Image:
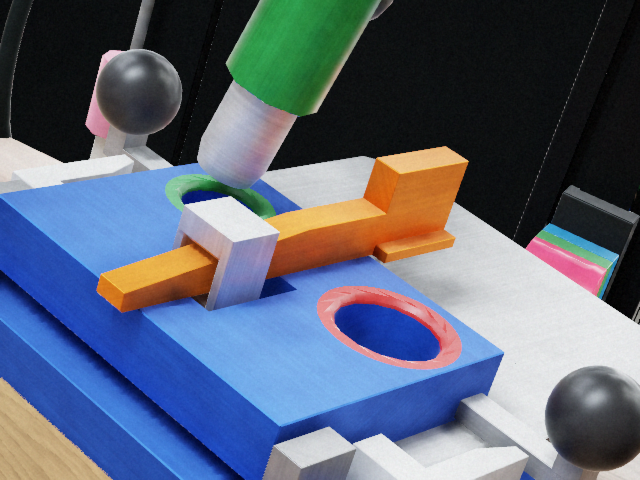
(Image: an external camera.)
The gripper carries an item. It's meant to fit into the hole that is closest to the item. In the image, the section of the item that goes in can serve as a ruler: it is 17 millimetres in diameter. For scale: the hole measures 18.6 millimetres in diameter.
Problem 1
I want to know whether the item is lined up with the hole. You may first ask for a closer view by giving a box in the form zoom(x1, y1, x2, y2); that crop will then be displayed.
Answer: zoom(90, 0, 400, 310)
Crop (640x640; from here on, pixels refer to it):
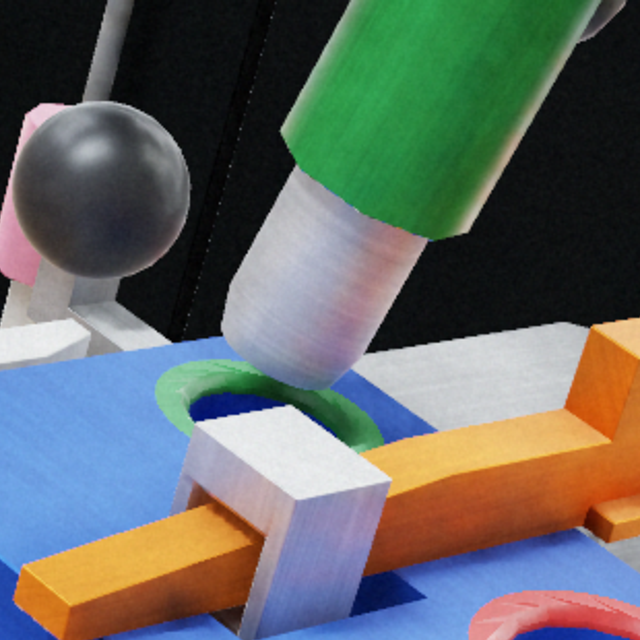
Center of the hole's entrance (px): x=270, y=417
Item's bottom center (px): x=276, y=355
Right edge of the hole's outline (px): x=354, y=442
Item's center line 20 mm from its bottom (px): x=358, y=209
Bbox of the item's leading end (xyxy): [217, 318, 334, 394]
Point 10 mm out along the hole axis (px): x=292, y=340
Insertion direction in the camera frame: [-0.28, 0.86, 0.43]
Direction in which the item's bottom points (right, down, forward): [-0.48, 0.80, 0.36]
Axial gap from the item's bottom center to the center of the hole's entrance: 6 mm
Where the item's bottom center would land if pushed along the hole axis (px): x=262, y=401
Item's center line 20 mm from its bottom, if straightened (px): x=322, y=198

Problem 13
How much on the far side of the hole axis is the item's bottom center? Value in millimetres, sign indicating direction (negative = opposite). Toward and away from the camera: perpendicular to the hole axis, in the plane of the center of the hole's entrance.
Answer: 3

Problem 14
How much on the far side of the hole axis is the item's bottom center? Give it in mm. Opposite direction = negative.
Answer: 3

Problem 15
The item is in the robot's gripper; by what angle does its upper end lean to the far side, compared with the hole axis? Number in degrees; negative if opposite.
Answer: 3

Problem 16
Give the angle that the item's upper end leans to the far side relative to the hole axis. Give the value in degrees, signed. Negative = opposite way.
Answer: 3

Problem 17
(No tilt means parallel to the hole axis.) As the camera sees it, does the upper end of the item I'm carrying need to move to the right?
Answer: No

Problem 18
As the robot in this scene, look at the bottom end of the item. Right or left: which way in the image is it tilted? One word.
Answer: left

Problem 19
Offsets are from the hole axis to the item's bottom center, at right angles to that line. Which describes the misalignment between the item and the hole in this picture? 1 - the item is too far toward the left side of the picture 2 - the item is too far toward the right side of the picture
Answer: 1
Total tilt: 13 degrees
